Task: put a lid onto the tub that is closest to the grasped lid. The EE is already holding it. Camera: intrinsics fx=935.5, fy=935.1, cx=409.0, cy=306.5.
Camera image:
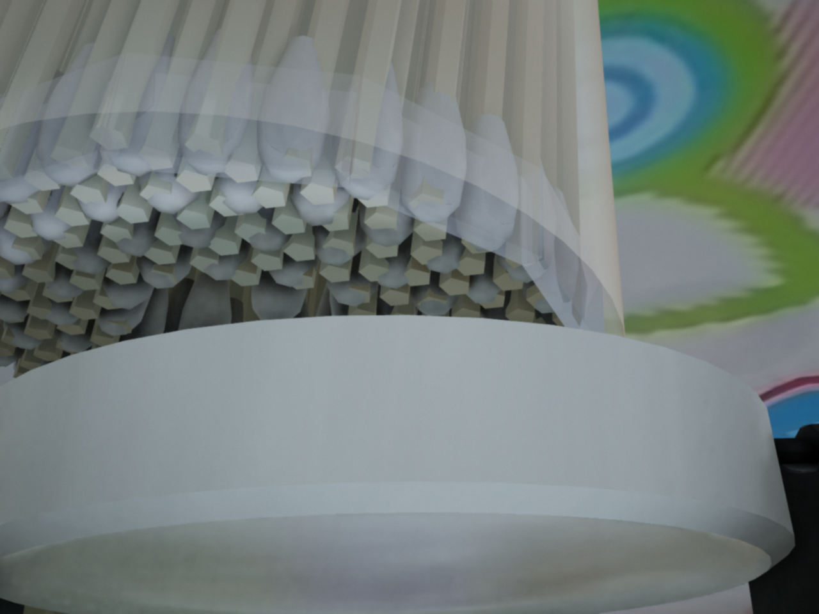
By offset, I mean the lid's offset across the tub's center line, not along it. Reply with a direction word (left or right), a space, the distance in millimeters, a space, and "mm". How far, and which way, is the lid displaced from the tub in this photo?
right 9 mm
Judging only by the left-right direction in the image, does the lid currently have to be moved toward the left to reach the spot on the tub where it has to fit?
Yes
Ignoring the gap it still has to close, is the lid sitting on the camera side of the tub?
No
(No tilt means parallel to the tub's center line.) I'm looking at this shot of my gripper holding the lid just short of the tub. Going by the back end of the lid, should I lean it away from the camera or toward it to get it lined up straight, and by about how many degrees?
Toward the camera, 5°
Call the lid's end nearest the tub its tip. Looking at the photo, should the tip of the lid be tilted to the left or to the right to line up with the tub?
To the right.
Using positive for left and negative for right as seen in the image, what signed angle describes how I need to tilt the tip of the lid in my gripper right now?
-6°
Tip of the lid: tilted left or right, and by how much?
Left by 6°
